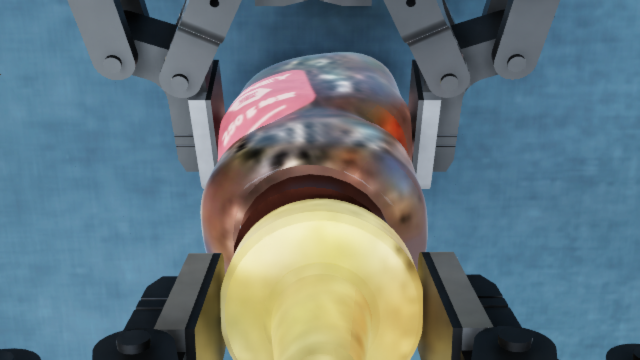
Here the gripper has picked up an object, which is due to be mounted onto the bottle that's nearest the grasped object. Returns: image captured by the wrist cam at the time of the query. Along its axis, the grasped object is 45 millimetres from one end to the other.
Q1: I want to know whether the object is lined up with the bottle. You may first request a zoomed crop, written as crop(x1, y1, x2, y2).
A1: crop(140, 20, 480, 360)
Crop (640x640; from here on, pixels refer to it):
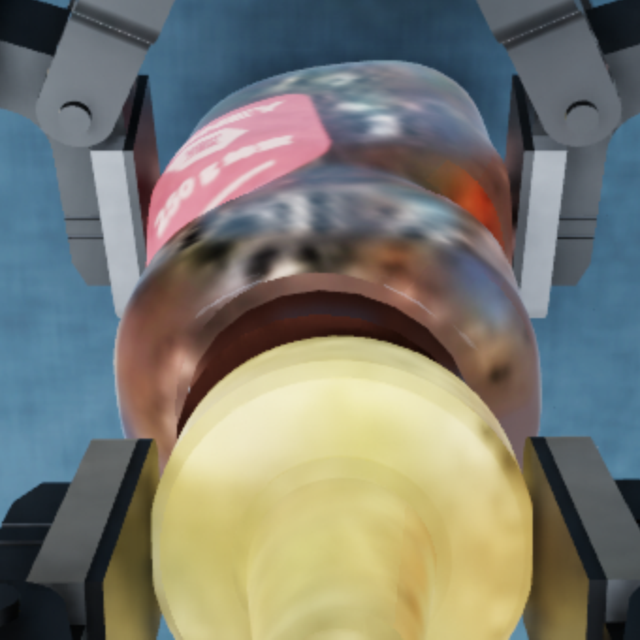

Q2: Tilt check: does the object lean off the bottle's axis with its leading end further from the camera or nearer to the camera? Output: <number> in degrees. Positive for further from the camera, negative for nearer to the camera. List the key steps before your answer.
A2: If it were straight, the object would be seen about 28° from end-on
It's seen about 17° from end-on
Its back end leans 28 - 17 = 11° nearer to the camera, so its leading end points further from the camera
Answer: 11

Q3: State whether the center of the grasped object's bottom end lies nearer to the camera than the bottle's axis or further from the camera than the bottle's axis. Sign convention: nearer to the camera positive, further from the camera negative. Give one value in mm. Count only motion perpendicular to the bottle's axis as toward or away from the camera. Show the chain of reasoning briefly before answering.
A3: Leading end at [342, 511], bottle at [326, 458]
Gap along the axis ≈ 7.6 mm
Pushed straight on, it lands at [342, 482]
Its miss has a component of 23.6 px further from the camera
Scale that way ≈ 7.48 px/mm
Offset = 23.6 / 7.48 = 3.2 mm
Answer: -3.2

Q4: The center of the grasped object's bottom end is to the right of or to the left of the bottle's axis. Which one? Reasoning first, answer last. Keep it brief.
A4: Leading end at [342, 511], bottle at [326, 458]
Gap along the axis ≈ 7.6 mm
Pushed straight on, it lands at [342, 482]
Its miss has a component of 16.4 px to the right
Scale that way ≈ 8.27 px/mm
Offset = 16.4 / 8.27 = 2.0 mm
Answer: Right

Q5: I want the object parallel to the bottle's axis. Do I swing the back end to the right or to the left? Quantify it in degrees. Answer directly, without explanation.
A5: 0°

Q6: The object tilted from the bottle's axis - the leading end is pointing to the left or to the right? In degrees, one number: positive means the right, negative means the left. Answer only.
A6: 0

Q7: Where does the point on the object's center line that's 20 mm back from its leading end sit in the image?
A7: [342, 570]

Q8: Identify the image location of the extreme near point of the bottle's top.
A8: [327, 314]

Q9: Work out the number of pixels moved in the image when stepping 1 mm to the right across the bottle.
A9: 8.3

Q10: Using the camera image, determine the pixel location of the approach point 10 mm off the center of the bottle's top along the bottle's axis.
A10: [325, 496]

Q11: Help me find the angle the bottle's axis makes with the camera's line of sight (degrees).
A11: 26°

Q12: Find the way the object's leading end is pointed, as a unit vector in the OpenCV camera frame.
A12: [0.00, -0.15, 0.99]

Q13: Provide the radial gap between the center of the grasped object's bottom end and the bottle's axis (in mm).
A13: 3.7 mm
